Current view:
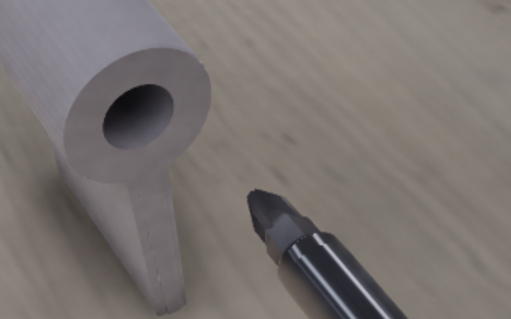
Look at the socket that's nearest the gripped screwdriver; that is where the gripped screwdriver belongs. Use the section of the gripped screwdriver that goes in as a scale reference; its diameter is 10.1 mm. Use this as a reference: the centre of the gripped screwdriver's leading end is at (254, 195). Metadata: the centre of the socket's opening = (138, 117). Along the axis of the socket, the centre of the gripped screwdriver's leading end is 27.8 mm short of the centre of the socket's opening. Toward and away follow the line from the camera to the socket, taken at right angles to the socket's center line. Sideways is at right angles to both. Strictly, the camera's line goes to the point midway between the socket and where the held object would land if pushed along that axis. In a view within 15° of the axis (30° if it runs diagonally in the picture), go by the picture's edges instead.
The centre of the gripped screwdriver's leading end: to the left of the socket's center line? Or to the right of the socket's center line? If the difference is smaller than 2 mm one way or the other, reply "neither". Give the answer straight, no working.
right
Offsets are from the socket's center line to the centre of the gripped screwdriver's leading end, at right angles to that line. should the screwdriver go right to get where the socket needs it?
no
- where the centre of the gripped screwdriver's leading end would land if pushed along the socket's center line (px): (167, 90)
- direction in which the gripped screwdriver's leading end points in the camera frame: [-0.41, -0.59, 0.70]
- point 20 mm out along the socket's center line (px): (197, 192)
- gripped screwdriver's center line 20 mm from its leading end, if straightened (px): (326, 282)
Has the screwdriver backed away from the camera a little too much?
No
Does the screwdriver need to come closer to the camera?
No.
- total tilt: 0°
